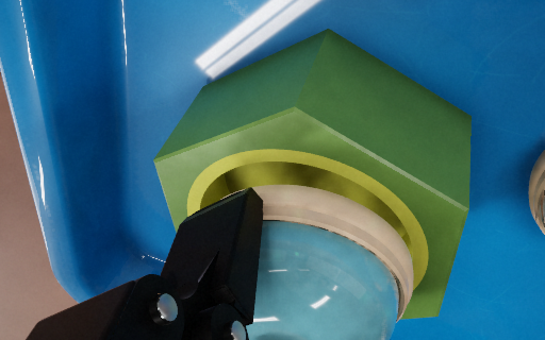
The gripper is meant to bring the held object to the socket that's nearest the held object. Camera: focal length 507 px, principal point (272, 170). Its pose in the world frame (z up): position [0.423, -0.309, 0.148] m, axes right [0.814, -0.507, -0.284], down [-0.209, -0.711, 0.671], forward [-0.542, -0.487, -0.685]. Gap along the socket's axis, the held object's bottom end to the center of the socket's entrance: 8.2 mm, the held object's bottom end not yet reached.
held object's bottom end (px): (302, 257)
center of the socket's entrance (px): (300, 242)
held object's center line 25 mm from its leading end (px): (286, 329)
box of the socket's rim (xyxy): [199, 161, 412, 305]
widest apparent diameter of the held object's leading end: 216 px
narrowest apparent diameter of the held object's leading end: 127 px
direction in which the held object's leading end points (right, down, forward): [0.22, -0.69, 0.69]
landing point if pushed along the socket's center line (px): (308, 237)
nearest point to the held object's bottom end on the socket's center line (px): (294, 262)
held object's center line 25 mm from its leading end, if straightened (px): (280, 327)

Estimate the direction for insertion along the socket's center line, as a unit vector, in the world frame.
[0.00, 0.00, -1.00]

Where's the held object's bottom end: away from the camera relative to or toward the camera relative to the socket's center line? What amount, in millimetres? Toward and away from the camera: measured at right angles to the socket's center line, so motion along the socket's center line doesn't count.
toward, 4.0 mm

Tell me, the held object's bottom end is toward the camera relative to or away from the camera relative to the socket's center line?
toward

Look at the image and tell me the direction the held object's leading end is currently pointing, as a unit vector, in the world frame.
[-0.06, 0.04, -1.00]

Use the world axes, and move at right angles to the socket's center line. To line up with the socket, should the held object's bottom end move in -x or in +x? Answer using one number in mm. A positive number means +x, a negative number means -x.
-4.0

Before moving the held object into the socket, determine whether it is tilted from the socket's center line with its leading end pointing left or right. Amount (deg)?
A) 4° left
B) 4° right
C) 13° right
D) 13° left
A

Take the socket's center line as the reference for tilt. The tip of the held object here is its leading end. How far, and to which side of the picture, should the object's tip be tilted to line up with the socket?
4° to the right

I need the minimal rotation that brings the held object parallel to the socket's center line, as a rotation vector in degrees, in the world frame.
[-2, -3, 0]

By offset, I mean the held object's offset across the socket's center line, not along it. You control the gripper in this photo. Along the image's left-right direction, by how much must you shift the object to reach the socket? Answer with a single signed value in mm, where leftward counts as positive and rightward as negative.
+1.8 mm

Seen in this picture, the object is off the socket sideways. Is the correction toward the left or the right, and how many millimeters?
Toward the left, 1.8 mm
